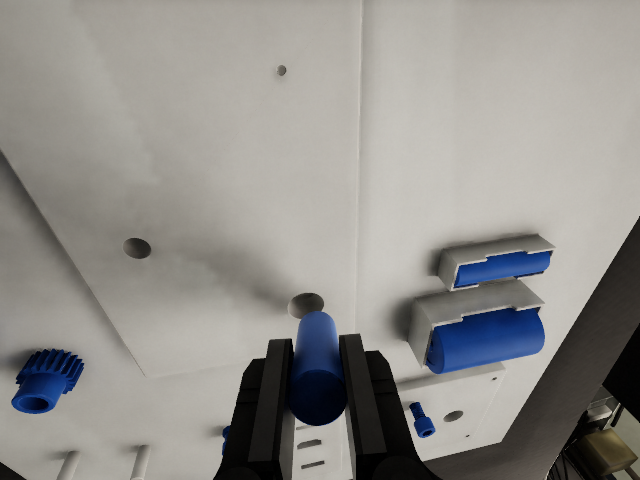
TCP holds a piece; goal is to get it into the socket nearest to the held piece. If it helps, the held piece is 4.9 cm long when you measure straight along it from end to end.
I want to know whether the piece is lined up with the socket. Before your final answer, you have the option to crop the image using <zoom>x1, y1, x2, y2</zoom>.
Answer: <zoom>170, 190, 460, 480</zoom>
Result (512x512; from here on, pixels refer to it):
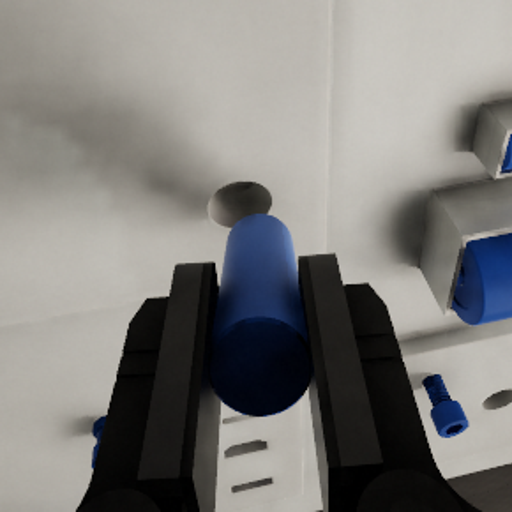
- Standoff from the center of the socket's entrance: 14.0 mm

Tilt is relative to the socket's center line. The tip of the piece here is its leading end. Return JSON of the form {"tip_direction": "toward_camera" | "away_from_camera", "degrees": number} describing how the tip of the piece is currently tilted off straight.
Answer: {"tip_direction": "away_from_camera", "degrees": 29}
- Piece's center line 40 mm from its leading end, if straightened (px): (298, 417)
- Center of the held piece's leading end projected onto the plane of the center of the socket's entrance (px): (250, 203)
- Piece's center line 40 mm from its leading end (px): (260, 335)
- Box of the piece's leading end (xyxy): [226, 213, 292, 277]
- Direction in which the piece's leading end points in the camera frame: [-0.01, -0.09, 1.00]
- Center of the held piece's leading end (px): (259, 245)

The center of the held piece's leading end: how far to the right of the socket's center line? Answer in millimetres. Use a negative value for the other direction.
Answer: 2.7

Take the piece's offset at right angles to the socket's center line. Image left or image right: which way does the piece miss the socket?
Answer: Image right

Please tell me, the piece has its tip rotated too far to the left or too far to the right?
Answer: Too far to the right.
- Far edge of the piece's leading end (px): (264, 277)
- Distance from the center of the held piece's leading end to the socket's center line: 2.7 mm
